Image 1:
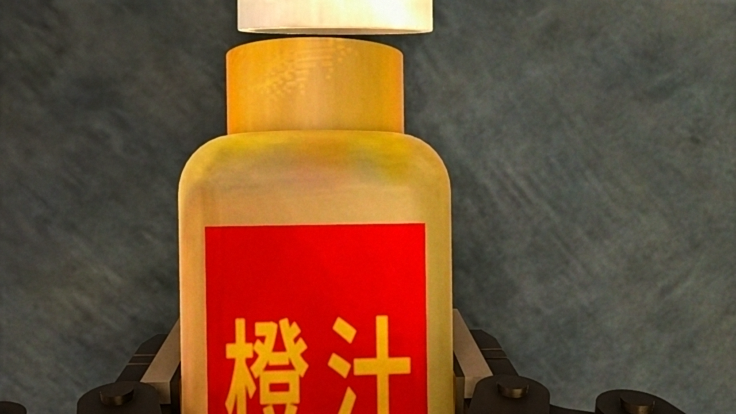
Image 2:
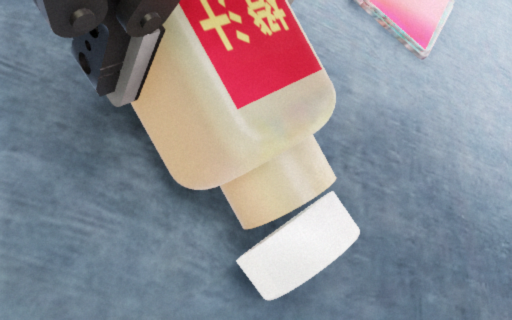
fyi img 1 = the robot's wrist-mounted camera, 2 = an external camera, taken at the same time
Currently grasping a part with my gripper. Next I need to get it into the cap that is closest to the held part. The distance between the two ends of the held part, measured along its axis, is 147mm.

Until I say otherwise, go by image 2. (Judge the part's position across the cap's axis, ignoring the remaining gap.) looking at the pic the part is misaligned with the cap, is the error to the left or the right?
to the right
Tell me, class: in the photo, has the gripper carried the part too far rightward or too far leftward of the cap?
It has carried it too far rightward.
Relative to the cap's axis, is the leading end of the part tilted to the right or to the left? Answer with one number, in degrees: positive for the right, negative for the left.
-7
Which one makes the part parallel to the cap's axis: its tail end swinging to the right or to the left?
Left
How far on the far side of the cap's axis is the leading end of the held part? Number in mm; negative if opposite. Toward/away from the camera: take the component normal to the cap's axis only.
-0.9
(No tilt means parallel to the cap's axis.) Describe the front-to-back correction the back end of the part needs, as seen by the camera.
Leaning away from the camera
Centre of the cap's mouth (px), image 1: [335, 31]
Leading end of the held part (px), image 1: [315, 58]
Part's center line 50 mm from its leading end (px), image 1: [319, 307]
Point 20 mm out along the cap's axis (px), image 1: [336, 129]
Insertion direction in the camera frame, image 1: [0.00, -0.98, -0.21]
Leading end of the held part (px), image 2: [289, 202]
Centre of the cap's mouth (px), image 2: [284, 225]
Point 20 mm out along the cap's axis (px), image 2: [249, 176]
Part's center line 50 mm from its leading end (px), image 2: [215, 69]
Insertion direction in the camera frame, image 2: [0.58, 0.80, -0.13]
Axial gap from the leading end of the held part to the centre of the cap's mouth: 5.3 mm
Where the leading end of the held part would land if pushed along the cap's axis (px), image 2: [298, 215]
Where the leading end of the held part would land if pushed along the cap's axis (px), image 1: [315, 30]
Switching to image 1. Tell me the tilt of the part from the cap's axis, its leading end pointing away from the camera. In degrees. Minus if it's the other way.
12
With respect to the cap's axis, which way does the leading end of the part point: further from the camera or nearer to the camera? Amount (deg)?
Further, 12°
